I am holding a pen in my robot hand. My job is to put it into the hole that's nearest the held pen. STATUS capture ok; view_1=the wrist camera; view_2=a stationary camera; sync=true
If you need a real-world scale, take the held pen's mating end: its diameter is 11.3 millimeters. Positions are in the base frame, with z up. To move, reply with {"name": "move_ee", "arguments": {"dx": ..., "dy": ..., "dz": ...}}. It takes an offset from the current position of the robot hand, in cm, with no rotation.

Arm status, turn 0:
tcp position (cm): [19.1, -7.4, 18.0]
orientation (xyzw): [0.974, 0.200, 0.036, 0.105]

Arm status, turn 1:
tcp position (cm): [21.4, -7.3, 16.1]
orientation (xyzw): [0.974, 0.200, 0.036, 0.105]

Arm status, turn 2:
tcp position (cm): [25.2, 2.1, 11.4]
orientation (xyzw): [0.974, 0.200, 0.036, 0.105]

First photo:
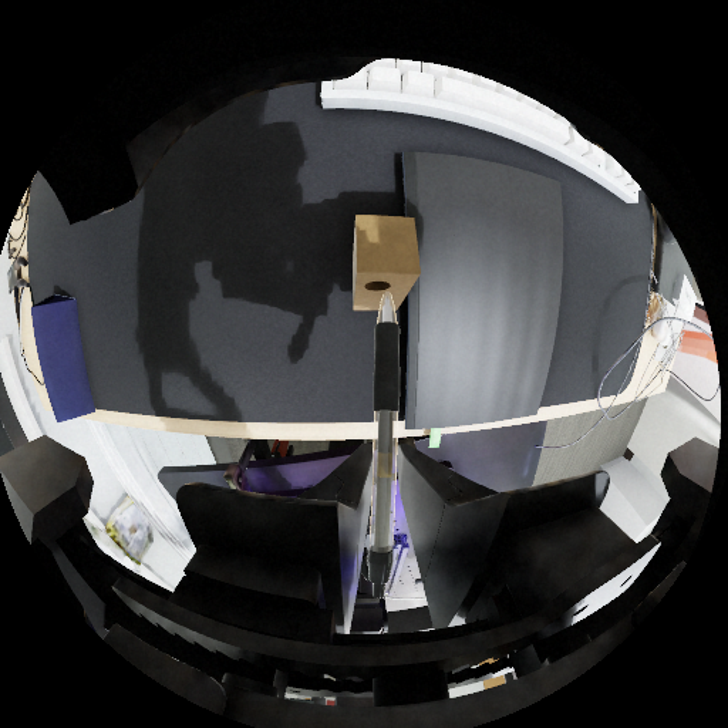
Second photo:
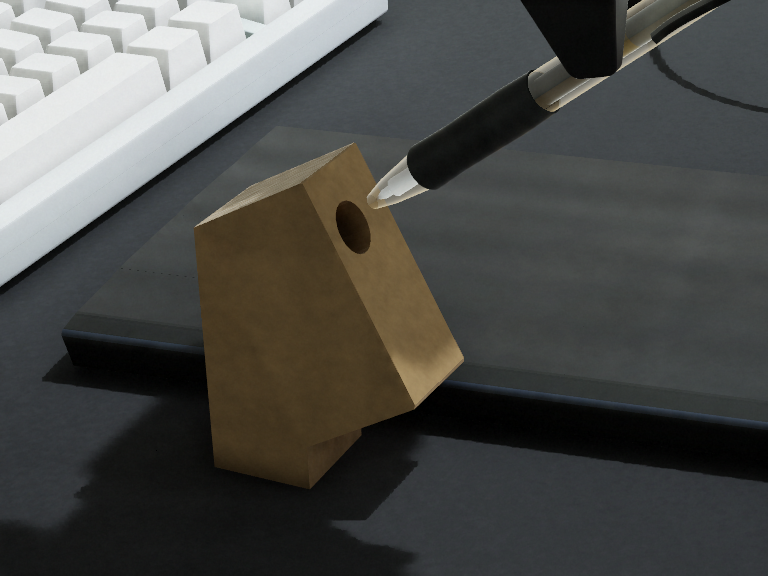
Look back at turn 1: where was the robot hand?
[21.4, -7.3, 16.1]
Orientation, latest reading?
[0.974, 0.200, 0.036, 0.105]
